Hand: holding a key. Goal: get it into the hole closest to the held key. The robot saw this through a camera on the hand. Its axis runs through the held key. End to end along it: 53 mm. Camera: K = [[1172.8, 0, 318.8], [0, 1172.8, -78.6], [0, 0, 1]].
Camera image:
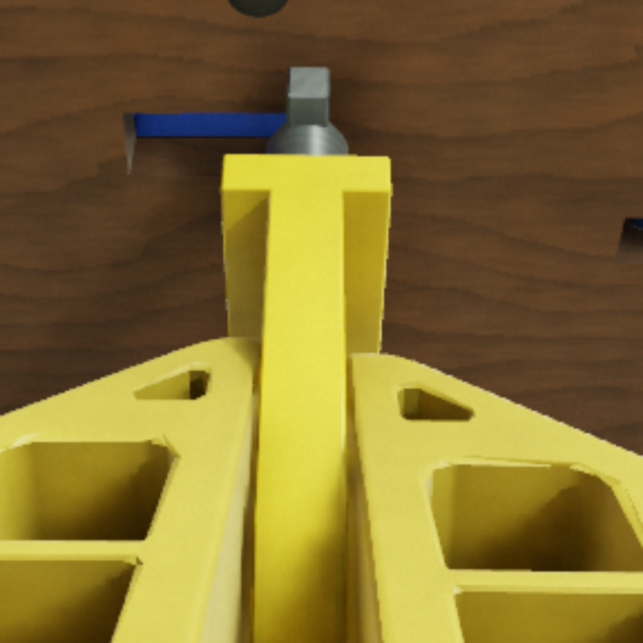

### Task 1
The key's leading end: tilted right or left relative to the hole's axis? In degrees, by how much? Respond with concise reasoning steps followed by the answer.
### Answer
Leading end at (307, 123)
30 mm back along its center line: (303, 399)
If it were straight, that would be at (310, 387)
The difference has a component of 5.7 px left
At about 12.56 px/mm, that's 5.7 / 12.56 = 0.5 mm
Its rear end leans asin(0.5 / 30) = 1° that way, so its leading end points right
=> Right, 1 deg
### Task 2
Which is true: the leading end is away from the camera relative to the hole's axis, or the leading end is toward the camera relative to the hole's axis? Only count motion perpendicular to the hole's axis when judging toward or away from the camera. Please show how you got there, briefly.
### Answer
Leading end at (307, 123), hole at (212, 145)
Gap along the axis ≈ 2.1 mm
Pushed straight in, it lands at (307, 109)
Its miss has a component of 39.1 px toward the camera
Scale that way ≈ 7.15 px/mm
Offset = 39.1 / 7.15 = 5.5 mm
=> Toward
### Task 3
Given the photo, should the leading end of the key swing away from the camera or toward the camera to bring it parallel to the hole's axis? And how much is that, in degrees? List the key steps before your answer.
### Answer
If it were straight, the key would be seen about 43° from end-on
It's seen about 46° from end-on
Its rear end leans 46 - 43 = 3° away from the camera, so its leading end points toward the camera
=> Away, 3 deg
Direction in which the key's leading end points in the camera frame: [0.00, -0.60, 0.80]
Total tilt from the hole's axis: 3 deg
